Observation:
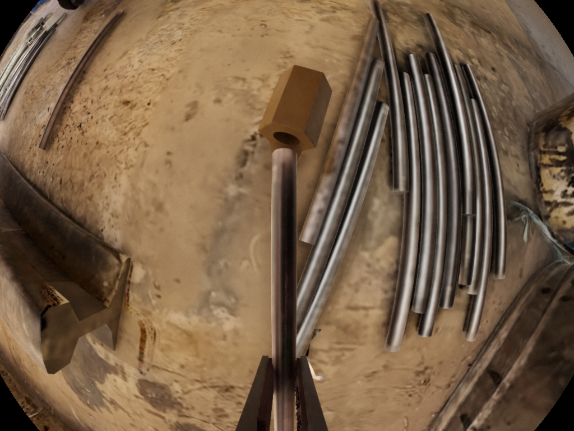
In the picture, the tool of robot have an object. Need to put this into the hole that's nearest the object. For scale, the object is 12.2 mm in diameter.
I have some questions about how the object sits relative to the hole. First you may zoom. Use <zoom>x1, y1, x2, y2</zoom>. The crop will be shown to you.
<zoom>210, 100, 340, 230</zoom>
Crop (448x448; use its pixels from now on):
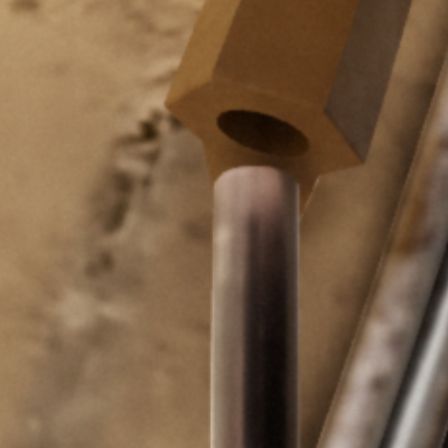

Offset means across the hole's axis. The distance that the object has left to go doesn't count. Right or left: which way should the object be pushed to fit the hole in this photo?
It should be pushed to the left.

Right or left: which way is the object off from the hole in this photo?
It's off to the right.

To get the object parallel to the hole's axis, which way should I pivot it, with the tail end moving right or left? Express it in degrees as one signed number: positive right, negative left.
-17

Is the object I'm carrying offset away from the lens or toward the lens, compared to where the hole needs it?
It's offset away from the lens.

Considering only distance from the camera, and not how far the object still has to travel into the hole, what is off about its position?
It is too far from the camera

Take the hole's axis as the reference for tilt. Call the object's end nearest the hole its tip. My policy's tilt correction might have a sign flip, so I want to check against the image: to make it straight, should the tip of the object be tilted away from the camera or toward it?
The tip should be tilted toward the camera.

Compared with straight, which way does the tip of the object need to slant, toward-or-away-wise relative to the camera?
Toward the camera
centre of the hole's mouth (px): (263, 134)
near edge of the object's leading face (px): (261, 163)
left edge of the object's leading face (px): (213, 177)
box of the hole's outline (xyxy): [216, 110, 310, 156]
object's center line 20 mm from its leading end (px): (255, 312)
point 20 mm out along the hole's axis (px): (218, 268)
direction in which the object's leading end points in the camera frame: [0.00, -1.00, 0.09]
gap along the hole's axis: 0.3 cm
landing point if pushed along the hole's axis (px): (263, 159)
